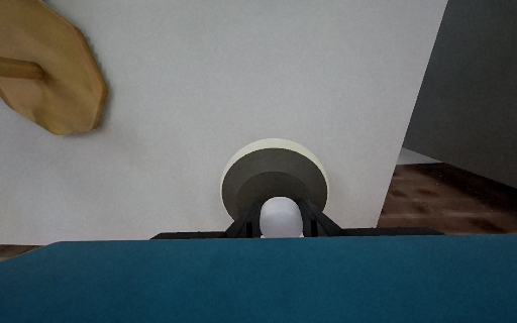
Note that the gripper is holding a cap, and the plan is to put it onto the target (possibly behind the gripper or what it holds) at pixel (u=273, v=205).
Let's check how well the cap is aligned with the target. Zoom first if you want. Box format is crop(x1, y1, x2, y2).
crop(190, 120, 380, 310)
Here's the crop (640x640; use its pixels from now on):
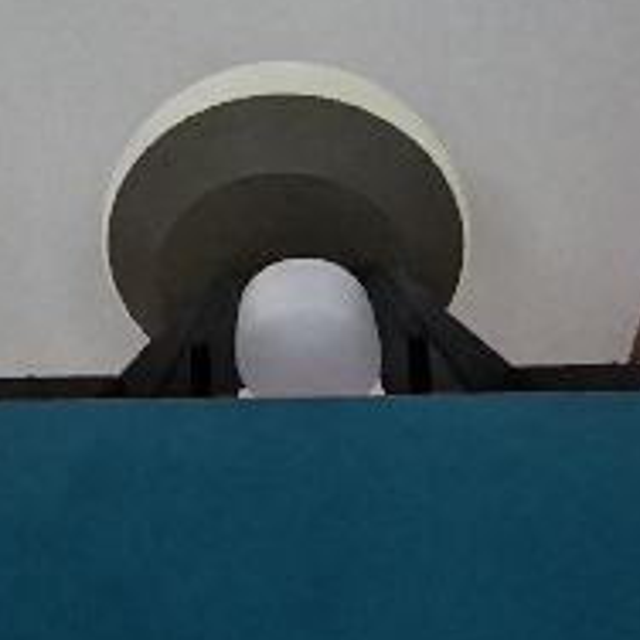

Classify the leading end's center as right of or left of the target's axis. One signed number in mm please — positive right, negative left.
5.3

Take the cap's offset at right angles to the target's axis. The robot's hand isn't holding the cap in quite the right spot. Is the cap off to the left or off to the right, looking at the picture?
It's off to the right.

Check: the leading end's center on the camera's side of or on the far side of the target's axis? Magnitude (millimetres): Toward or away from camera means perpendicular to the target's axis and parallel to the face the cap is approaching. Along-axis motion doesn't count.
4.9 mm to the camera's side

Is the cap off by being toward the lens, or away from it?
Toward the lens, 4.9 mm.

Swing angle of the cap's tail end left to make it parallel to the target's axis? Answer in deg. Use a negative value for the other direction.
0
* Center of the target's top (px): [281, 287]
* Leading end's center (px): [304, 314]
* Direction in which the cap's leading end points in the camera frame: [0.09, -0.30, 0.95]
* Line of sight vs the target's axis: 38 degrees
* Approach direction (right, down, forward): [0.07, -0.38, 0.92]
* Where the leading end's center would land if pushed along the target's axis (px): [300, 271]
